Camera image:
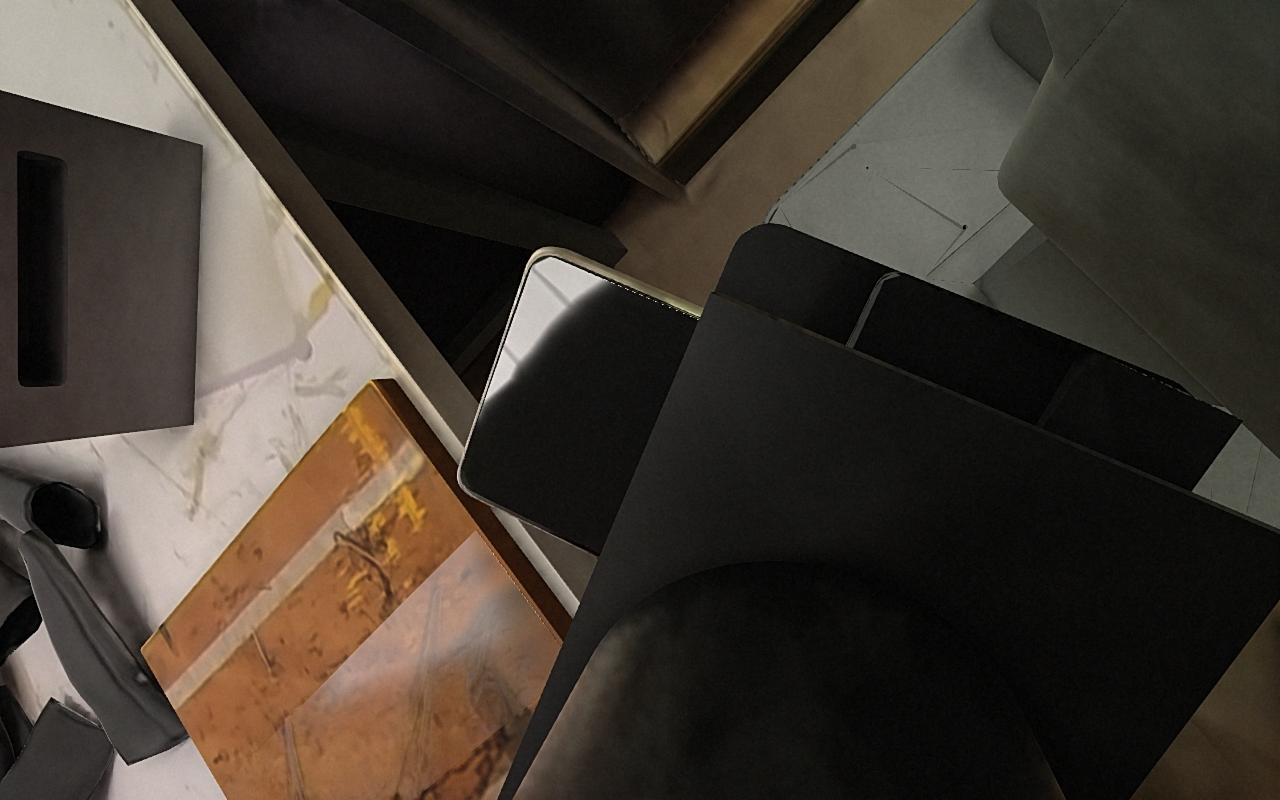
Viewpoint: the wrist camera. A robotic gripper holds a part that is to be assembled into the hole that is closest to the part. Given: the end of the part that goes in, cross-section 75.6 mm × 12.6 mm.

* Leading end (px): [496, 368]
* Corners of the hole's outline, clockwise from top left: [16, 148], [68, 159], [67, 385], [17, 388]
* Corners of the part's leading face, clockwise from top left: [527, 248], [544, 249], [469, 469], [450, 482]
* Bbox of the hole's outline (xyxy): [16, 148, 68, 388]
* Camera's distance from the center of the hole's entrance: 30.5 cm
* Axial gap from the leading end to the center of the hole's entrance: 165.2 mm
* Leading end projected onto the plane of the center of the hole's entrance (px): [118, 300]
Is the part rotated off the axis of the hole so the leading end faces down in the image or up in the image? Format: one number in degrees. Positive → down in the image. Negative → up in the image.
-14.1
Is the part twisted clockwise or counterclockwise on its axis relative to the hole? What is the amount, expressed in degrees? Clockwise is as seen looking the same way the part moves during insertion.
Counterclockwise, 4.0°
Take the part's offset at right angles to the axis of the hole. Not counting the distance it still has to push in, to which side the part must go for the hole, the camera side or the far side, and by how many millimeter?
To the camera side, 24.2 mm.
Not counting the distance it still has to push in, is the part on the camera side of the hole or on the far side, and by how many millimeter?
On the far side, 24.2 mm.
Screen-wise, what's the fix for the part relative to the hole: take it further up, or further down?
Take it further up on the screen.
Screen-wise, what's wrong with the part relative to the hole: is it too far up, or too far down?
It's too far down on the screen.
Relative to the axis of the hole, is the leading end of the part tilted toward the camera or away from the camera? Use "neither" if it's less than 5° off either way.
Toward
